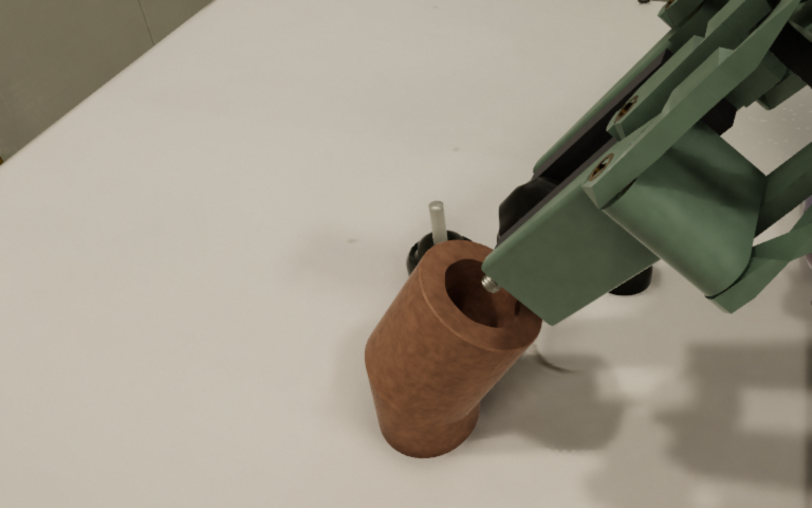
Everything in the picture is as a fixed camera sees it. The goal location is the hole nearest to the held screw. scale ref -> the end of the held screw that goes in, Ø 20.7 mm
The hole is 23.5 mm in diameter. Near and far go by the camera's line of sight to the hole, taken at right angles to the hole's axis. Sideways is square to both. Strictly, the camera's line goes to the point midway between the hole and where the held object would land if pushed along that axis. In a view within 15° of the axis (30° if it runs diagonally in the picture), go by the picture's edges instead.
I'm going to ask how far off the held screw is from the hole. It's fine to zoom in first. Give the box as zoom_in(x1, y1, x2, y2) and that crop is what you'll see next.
zoom_in(440, 220, 590, 370)
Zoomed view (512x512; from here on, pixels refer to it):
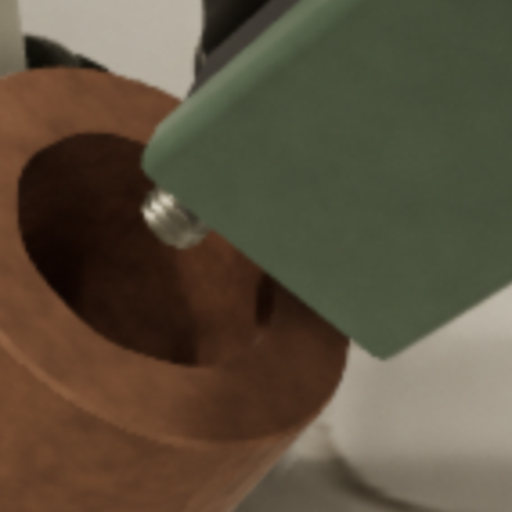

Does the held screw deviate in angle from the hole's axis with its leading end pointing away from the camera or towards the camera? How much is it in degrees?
5 degrees away

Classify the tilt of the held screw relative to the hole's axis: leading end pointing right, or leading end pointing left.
left

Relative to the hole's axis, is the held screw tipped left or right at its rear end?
right

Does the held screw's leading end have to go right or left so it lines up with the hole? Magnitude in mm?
0.3 mm left
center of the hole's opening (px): (146, 246)
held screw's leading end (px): (173, 217)
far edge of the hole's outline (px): (203, 173)
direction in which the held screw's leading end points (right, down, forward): [-0.46, 0.51, 0.73]
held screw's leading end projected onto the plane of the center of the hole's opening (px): (149, 247)
